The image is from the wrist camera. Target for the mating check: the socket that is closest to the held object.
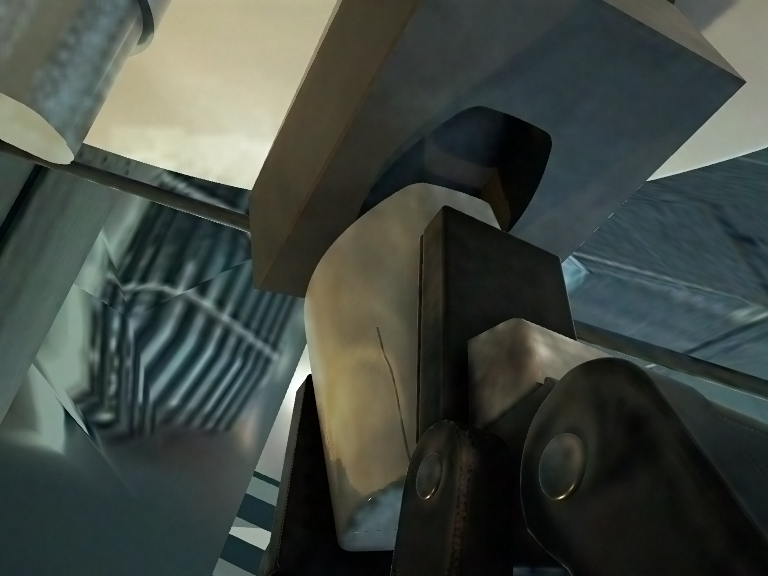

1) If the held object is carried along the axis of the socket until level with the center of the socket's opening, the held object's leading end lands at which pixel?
[382, 236]
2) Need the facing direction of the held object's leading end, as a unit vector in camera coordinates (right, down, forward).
[-0.18, -0.77, 0.61]
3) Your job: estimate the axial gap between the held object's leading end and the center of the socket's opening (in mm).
10.0 mm
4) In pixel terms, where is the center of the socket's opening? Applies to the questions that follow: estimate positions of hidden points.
[443, 212]
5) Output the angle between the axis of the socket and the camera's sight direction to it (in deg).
47°
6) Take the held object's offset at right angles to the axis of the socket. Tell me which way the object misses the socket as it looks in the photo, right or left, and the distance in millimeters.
Left, 12.9 millimeters
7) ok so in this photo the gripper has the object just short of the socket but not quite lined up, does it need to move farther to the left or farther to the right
farther to the right
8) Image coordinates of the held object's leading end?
[392, 274]
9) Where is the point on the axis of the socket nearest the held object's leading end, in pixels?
[456, 249]
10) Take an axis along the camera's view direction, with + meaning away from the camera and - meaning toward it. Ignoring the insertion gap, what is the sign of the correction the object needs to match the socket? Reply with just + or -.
-
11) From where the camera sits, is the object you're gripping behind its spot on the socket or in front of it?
Behind
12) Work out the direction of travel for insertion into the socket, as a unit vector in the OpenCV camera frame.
[-0.18, -0.77, 0.62]
